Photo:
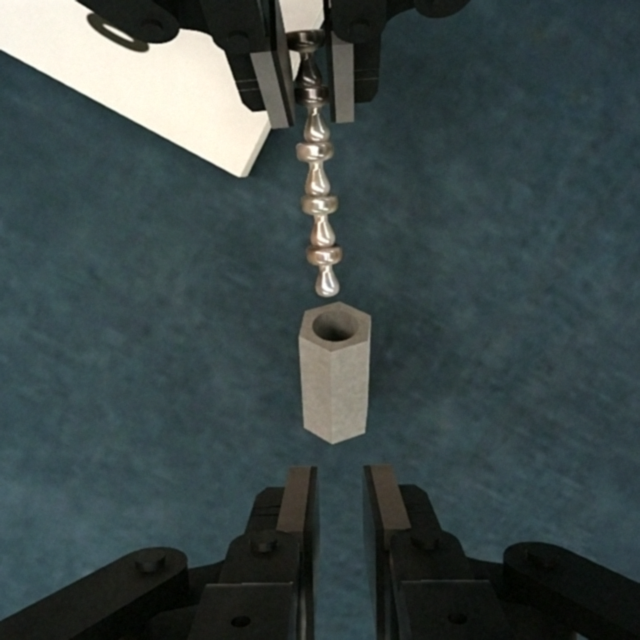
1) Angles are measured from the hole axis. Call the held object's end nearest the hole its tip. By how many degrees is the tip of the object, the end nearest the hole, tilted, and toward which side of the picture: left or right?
4° to the right
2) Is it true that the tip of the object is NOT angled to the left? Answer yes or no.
yes
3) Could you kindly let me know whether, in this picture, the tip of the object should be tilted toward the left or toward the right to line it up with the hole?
The tip should be tilted toward the left.
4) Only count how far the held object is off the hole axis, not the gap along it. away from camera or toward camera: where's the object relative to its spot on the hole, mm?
away from camera, 5 mm
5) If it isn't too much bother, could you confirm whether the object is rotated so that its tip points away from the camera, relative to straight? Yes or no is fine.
No
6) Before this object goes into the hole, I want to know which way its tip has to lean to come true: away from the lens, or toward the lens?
Away from the lens
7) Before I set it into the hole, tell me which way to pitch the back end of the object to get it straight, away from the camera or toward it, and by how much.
Toward the camera by 20°
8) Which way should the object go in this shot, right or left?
It should go right.
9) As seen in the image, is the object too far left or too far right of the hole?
Too far left
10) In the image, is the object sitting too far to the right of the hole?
No
